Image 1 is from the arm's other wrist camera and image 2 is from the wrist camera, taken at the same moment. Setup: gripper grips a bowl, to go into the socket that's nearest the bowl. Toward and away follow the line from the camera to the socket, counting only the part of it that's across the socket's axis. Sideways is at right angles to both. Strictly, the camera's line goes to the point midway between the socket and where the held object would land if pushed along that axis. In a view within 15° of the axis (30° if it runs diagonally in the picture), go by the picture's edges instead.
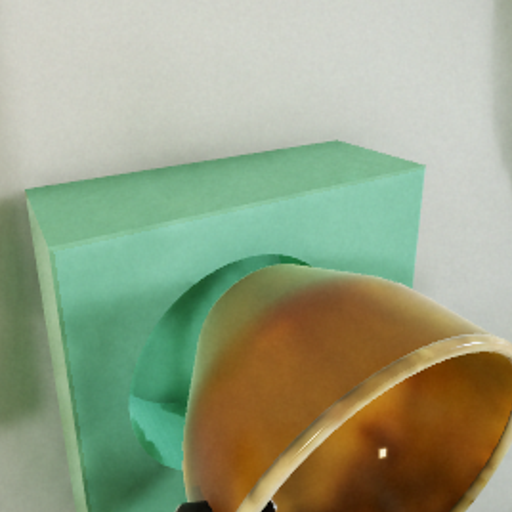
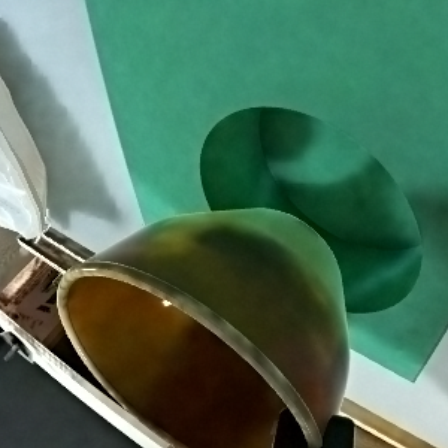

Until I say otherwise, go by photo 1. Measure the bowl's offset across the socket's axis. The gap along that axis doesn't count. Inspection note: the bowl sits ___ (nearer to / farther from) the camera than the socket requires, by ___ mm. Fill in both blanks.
Nearer to, 11 mm
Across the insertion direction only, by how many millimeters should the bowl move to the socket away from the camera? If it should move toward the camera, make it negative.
+11 mm
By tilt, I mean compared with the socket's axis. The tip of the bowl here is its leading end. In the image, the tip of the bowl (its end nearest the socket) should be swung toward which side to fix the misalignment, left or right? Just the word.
left
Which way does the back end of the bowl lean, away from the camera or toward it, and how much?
Away from the camera, 5.4 degrees.
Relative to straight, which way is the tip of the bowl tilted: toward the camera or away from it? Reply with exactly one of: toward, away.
toward
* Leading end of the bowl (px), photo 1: (260,320)
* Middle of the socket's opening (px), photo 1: (245,364)
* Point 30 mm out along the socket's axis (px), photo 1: (311,441)
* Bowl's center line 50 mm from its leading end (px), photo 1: (390,495)
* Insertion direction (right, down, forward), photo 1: [-0.51, -0.25, 0.82]
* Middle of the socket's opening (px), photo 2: (300,222)
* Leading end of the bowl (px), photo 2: (283,262)
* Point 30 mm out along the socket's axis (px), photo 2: (232,303)
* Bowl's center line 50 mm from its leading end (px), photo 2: (176,392)
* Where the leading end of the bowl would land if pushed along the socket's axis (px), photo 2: (289,255)
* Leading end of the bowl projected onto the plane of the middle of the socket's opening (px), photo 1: (254,314)
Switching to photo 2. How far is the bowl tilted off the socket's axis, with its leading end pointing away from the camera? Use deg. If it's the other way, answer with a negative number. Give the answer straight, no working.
9.0
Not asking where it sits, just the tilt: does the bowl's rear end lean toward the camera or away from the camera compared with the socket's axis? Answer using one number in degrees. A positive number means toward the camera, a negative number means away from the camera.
9.0
